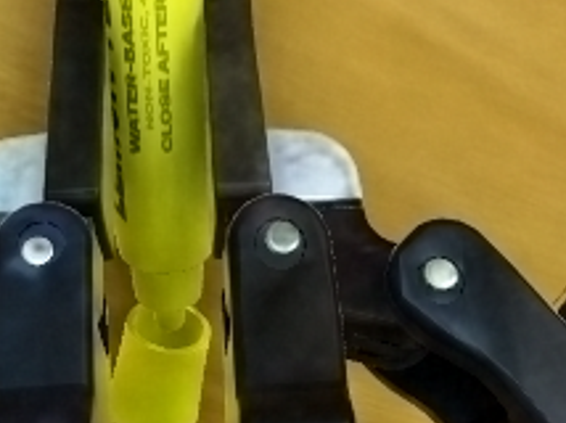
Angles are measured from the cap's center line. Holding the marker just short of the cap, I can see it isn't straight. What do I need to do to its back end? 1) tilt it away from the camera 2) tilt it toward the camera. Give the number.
1
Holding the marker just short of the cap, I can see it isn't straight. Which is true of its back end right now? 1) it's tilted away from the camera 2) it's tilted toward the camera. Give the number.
2
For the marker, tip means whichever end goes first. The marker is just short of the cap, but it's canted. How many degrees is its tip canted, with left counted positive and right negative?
-11°
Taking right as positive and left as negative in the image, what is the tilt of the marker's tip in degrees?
11°
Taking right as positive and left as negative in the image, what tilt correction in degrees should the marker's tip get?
-11°
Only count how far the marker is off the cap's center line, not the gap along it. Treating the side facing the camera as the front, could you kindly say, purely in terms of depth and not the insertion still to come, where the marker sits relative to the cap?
In front of it
